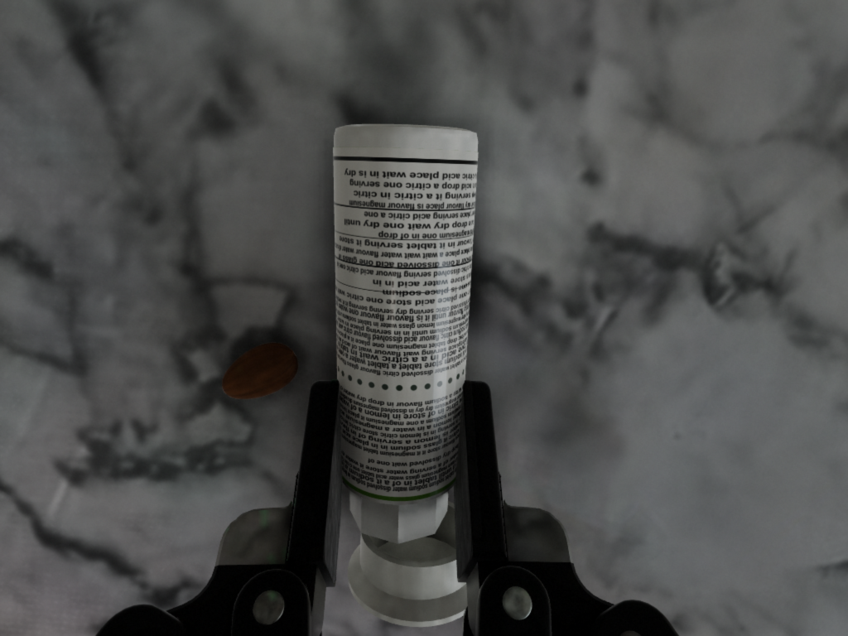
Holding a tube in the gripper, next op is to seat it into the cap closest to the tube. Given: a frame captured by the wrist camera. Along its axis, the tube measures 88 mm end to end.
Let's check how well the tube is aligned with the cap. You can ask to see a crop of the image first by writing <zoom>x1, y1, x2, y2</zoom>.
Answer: <zoom>200, 110, 700, 610</zoom>
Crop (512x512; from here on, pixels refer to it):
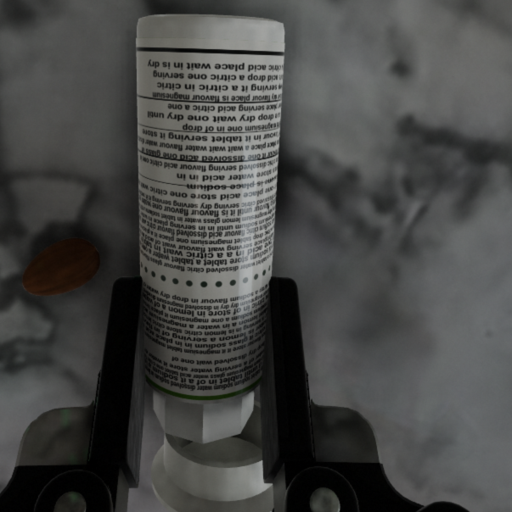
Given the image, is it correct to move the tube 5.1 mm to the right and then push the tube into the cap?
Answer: No. Swing the tube's back end 3 degrees away from the viewer, pivoting on its leading end. Then make that move, and guide it straight in.
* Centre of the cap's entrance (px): (224, 427)
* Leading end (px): (203, 409)
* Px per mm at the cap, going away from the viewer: 2.6
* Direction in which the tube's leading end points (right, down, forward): [-0.03, 0.96, 0.28]
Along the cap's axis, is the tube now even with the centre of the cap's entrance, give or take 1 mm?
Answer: No
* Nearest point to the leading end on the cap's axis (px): (224, 409)
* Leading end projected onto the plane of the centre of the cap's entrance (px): (202, 427)
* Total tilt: 3 degrees
